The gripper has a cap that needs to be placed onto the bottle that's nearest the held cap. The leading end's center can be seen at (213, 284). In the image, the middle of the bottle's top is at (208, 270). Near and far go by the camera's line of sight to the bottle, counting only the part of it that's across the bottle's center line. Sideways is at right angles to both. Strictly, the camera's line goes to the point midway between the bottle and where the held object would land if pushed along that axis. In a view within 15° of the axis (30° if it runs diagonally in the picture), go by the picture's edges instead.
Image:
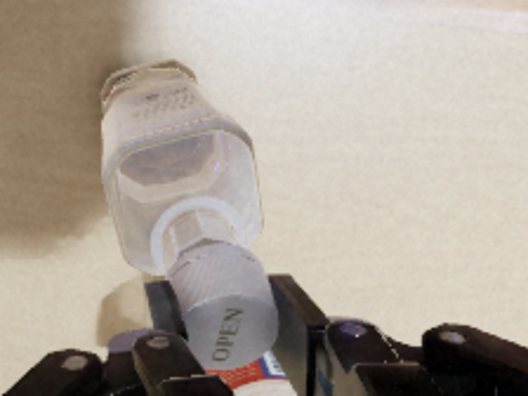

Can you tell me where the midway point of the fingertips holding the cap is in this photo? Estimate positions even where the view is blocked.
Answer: (216, 308)
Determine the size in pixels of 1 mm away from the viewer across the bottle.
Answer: 2.8
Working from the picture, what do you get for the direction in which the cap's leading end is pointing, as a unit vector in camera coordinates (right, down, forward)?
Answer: [-0.05, -0.59, 0.81]
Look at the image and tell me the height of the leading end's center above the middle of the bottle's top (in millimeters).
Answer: 4.0 mm
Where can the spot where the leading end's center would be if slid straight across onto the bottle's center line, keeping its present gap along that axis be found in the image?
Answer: (211, 277)
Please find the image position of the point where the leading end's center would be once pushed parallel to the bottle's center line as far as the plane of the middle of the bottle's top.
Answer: (211, 277)
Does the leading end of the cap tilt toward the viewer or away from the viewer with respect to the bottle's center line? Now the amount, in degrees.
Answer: toward, 10.2°
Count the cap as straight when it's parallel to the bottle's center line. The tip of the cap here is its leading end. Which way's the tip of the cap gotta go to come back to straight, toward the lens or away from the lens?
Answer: Away
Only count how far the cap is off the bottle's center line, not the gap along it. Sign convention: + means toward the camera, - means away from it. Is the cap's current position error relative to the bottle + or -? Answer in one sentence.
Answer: The error is -.
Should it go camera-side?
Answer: Yes.
